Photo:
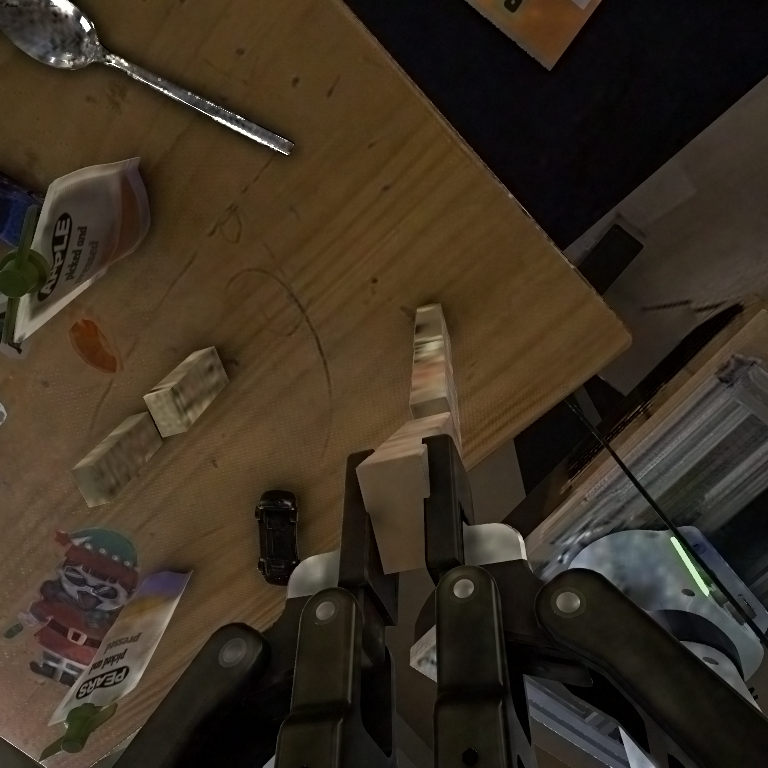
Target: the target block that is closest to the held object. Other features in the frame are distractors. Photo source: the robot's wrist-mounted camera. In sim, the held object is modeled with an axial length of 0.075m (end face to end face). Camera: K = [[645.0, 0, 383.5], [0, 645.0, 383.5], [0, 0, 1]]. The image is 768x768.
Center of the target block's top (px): (435, 429)
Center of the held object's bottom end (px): (437, 452)
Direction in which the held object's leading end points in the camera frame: [0.18, -0.07, 0.98]
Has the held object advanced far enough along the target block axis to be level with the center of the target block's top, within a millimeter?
No
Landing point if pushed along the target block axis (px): (437, 409)
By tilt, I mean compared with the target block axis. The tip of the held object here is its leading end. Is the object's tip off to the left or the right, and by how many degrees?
The right, 6°
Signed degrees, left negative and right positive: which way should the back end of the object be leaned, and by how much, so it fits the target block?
+6°
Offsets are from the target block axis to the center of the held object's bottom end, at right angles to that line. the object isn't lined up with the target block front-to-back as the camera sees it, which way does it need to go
back, away from the camera
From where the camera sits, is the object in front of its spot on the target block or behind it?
in front
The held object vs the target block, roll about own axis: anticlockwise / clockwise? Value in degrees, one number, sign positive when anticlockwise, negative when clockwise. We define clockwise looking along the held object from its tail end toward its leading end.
0
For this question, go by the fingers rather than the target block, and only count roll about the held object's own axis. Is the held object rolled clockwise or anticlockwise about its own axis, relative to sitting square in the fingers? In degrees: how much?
0°
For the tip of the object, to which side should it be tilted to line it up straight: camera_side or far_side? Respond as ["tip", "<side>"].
["tip", "camera_side"]
